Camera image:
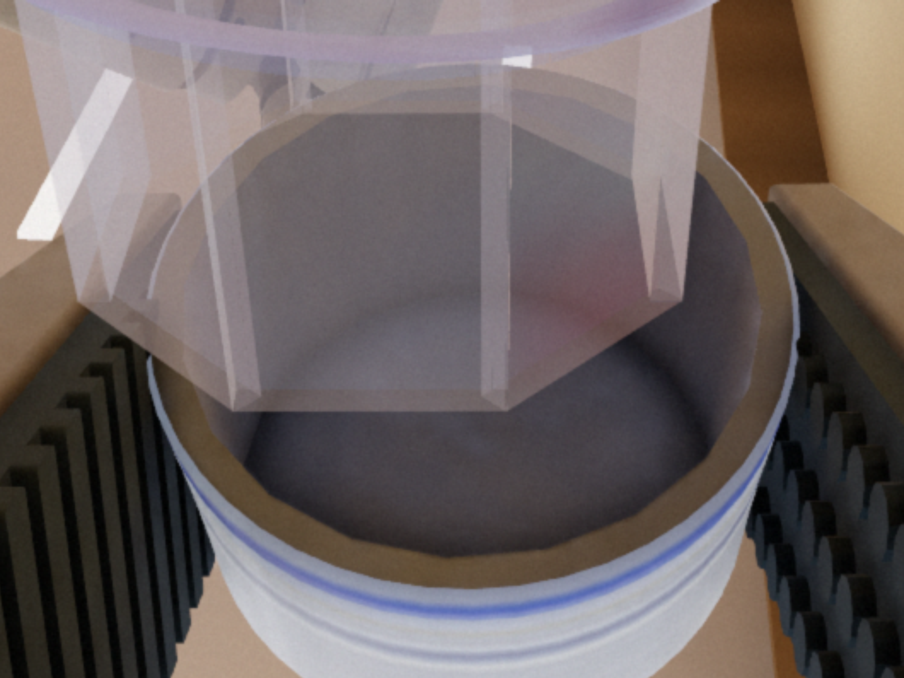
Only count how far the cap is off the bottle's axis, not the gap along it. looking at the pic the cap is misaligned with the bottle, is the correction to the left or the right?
to the left
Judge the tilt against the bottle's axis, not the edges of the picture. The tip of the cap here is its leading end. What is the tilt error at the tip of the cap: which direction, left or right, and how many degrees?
Left, 2°
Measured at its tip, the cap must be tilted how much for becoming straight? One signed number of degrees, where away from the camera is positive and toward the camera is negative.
+19°
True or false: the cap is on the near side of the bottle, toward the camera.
False
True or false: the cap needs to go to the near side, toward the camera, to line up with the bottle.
True
